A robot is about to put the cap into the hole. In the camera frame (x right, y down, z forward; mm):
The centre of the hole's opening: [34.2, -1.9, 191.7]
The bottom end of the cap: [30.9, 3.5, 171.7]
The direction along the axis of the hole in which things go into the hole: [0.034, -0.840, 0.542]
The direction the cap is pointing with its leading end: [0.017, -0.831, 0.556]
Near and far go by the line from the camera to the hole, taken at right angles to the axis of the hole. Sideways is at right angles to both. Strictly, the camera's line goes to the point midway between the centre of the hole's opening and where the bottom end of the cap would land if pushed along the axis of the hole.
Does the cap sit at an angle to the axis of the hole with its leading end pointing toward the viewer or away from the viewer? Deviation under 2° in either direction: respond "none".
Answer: none
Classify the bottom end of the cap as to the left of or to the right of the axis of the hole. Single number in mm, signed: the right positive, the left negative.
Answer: 0
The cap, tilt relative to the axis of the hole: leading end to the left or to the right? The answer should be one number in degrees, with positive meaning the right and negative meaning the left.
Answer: -1.1
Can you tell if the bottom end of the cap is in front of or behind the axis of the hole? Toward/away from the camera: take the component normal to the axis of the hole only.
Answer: in front
